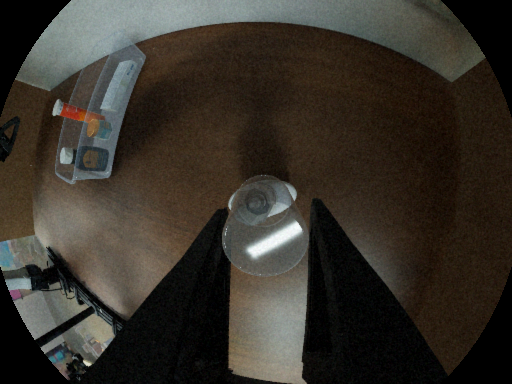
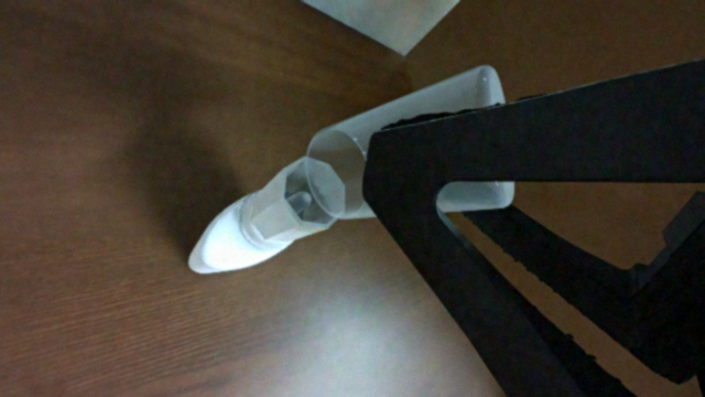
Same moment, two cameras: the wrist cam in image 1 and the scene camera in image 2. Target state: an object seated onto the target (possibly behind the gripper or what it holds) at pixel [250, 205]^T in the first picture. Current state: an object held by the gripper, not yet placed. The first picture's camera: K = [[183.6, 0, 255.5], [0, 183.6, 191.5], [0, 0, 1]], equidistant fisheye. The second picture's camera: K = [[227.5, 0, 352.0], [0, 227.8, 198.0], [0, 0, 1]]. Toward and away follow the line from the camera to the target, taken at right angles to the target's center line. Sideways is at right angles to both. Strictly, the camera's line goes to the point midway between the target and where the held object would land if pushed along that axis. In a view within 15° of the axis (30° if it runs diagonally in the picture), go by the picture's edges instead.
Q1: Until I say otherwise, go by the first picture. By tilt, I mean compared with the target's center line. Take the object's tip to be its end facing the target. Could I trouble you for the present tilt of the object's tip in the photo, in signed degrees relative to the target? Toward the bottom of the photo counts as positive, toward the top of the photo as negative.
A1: -13°
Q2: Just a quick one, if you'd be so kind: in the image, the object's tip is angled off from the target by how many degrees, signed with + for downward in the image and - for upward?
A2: -13°
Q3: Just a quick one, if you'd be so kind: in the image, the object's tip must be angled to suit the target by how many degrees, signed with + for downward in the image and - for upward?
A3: +13°
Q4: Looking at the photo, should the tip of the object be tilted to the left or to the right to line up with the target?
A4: To the right.
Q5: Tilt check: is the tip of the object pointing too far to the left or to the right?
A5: left
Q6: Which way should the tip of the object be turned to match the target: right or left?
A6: Right
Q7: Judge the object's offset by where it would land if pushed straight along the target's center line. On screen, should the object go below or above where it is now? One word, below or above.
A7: below
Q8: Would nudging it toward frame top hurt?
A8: Yes
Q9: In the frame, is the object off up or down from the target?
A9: up
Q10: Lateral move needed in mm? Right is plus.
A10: -9 mm
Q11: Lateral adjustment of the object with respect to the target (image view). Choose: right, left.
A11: Left
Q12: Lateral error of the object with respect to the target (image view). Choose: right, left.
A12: Right
